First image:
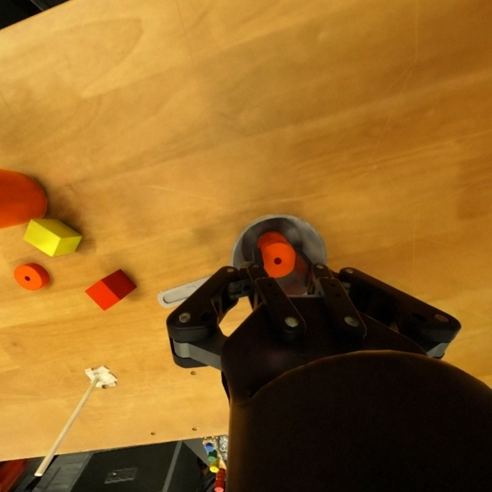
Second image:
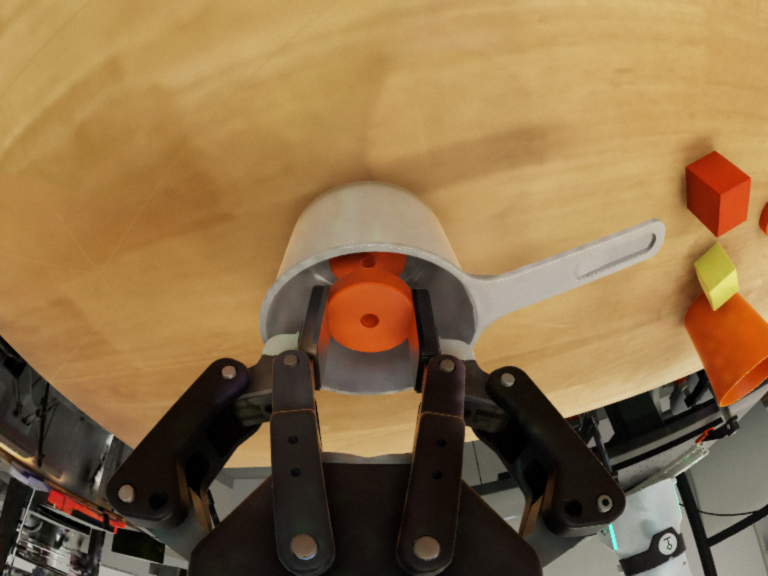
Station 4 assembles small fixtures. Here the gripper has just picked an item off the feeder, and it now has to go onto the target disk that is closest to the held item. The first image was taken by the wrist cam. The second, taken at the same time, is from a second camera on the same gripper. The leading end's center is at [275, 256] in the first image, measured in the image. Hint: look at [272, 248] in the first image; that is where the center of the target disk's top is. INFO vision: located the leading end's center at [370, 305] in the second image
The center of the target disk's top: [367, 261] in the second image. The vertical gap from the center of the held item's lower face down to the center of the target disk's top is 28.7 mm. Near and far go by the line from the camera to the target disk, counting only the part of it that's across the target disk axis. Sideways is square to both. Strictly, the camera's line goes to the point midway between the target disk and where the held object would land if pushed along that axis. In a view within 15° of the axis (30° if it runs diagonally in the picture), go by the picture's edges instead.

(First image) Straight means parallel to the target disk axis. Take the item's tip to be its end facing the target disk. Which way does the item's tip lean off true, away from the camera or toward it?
Toward

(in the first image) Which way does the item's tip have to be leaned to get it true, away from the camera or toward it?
Away
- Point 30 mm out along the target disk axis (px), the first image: [276, 257]
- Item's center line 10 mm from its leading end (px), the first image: [277, 261]
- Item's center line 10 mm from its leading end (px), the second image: [369, 321]
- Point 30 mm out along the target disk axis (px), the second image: [369, 306]
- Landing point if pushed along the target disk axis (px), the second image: [368, 261]
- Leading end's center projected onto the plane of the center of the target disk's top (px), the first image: [272, 248]
